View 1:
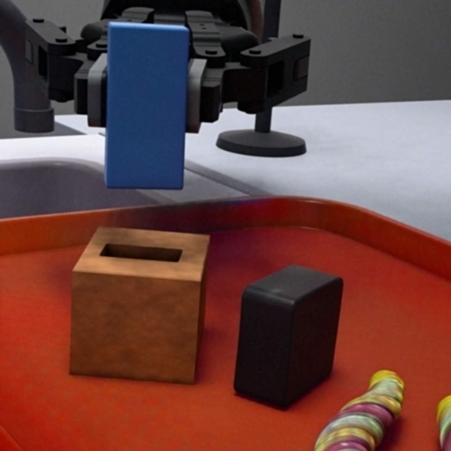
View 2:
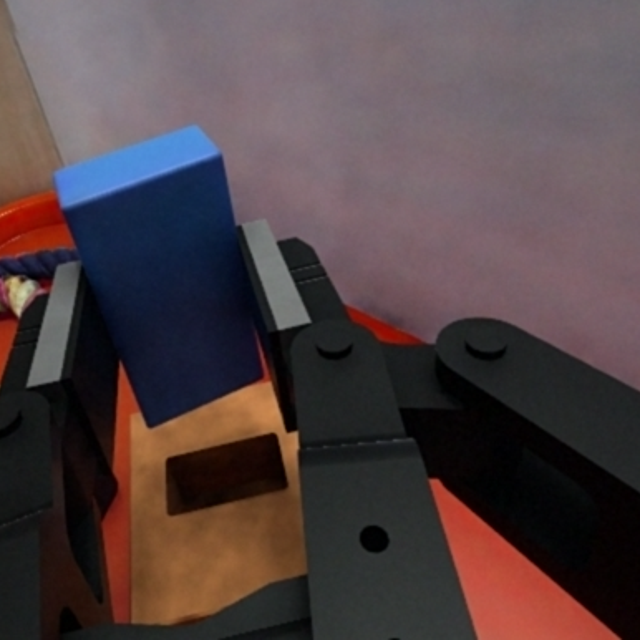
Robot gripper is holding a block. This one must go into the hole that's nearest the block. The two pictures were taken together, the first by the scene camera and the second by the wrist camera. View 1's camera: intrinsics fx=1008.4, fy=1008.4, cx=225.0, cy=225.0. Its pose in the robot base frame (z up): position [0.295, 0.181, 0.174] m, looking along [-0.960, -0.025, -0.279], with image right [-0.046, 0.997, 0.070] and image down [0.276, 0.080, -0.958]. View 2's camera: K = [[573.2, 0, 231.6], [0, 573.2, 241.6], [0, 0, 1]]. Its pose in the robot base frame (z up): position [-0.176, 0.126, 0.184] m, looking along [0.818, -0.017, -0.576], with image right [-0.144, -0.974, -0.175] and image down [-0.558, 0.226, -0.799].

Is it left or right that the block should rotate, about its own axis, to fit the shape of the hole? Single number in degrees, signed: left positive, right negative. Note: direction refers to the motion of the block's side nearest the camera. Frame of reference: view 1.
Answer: 13.8
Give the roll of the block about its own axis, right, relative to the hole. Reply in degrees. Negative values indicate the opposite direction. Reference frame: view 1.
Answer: 13.8
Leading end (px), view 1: (143, 185)
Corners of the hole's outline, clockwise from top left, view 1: (105, 243), (182, 249), (179, 262), (98, 256)
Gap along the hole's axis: 29 mm
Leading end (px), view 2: (199, 383)
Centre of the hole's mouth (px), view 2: (224, 472)
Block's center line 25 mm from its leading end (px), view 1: (146, 121)
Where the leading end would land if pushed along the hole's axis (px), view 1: (139, 257)
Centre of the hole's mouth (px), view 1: (141, 252)
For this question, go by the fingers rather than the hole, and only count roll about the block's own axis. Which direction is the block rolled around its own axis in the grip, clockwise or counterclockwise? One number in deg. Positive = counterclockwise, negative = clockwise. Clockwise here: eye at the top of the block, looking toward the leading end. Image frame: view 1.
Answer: 13.4
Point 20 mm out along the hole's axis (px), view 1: (144, 204)
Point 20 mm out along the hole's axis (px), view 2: (209, 425)
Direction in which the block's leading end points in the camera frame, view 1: [-0.07, 0.96, 0.28]
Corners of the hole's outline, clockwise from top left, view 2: (164, 458), (276, 431), (290, 488), (167, 517)
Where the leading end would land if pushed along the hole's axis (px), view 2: (221, 454)
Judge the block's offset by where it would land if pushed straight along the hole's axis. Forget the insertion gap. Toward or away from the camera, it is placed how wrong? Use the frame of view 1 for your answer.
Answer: Too much toward the camera
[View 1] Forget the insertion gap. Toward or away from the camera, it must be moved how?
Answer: Away from the camera
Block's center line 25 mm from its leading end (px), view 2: (175, 306)
